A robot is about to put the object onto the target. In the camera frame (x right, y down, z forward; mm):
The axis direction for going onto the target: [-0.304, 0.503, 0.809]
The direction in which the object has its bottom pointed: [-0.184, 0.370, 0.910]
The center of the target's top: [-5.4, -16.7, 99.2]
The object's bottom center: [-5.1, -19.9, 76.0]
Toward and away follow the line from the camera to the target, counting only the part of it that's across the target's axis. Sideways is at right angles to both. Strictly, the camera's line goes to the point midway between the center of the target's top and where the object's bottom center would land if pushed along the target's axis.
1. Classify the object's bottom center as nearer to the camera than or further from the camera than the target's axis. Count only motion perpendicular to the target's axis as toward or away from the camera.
Nearer
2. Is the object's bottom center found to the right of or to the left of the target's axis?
Left
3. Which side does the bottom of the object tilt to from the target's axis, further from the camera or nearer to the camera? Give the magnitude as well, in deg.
11° further
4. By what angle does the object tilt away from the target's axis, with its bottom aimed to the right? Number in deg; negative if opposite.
4
